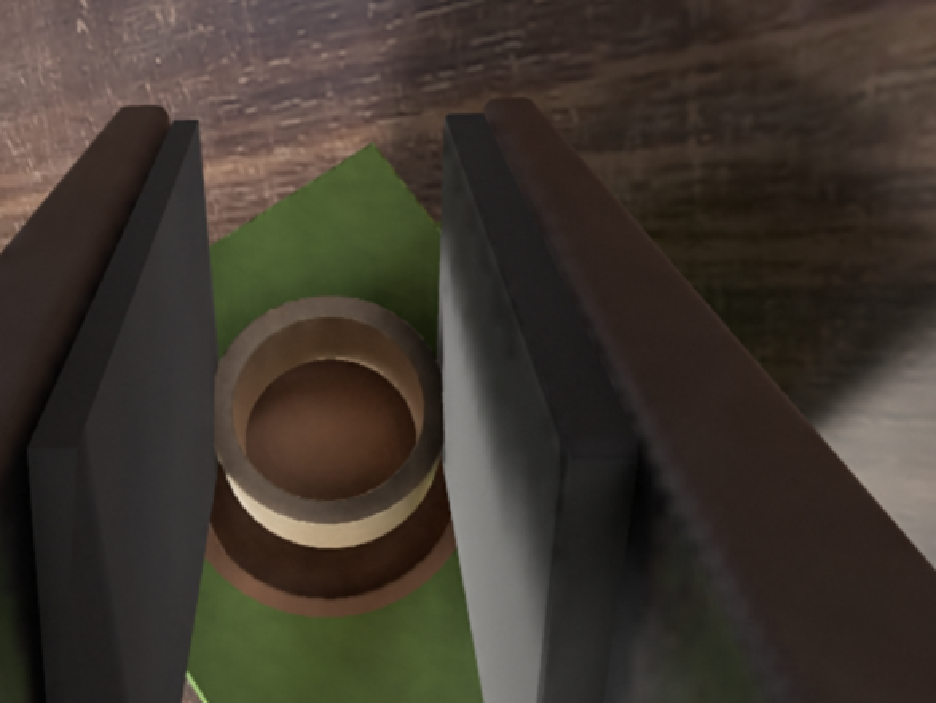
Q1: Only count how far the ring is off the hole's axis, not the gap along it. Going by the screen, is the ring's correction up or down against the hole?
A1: The correction is down on the screen.

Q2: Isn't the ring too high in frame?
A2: Yes

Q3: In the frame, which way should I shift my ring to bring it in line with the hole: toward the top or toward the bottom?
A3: bottom

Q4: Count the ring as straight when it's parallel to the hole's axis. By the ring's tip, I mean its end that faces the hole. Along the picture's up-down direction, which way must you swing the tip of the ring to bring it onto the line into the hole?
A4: Upward
